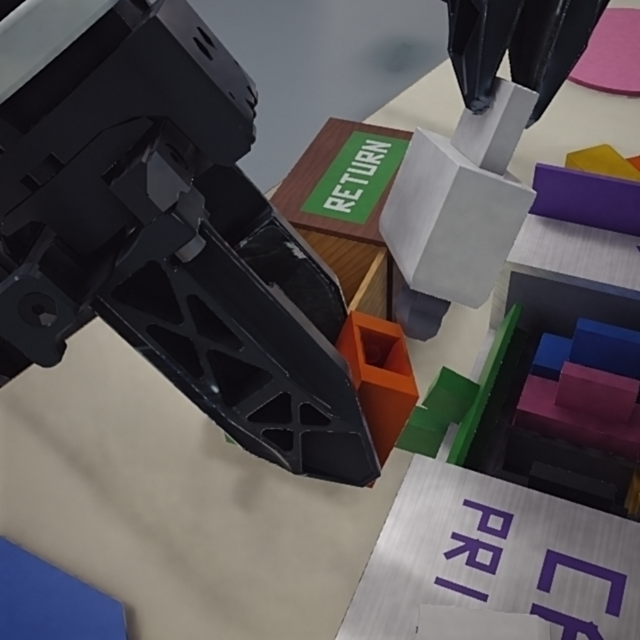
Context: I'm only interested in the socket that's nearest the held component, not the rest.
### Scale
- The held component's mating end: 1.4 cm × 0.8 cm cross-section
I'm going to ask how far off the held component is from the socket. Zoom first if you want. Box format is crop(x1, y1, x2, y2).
crop(220, 110, 610, 500)
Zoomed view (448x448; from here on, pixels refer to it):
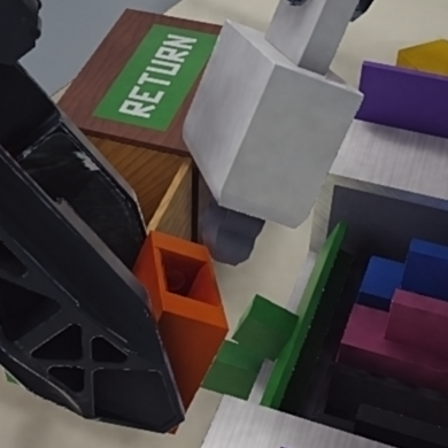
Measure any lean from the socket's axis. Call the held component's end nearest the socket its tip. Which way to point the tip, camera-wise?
Away from the camera.
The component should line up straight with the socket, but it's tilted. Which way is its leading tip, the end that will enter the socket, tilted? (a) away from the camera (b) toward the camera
b
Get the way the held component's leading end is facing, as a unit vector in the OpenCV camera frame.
[-0.34, 0.88, 0.33]
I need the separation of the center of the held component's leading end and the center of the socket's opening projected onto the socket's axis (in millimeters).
7 mm
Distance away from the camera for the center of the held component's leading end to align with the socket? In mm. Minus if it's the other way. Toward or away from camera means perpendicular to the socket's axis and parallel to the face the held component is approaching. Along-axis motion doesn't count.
-1
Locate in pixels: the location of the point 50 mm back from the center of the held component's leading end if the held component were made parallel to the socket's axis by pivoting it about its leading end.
(332, 26)
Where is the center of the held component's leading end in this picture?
(218, 252)
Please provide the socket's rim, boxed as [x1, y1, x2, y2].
[160, 250, 215, 305]
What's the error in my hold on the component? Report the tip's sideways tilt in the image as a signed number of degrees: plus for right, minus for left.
3°
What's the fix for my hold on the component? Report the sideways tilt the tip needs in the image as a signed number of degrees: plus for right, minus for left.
-3°
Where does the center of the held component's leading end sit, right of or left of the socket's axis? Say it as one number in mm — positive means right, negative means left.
4
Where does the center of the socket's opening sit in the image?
(186, 276)
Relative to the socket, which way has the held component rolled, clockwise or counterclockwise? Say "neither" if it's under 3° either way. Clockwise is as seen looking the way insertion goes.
neither
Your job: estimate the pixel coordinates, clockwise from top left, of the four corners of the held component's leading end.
(198, 236), (226, 245), (239, 270), (209, 260)
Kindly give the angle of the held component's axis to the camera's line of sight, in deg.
72°
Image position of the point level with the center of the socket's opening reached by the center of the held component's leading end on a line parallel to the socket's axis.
(203, 282)
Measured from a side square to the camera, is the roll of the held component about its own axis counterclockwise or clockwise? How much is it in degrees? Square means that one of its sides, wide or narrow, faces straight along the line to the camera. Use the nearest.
Counterclockwise, 19°
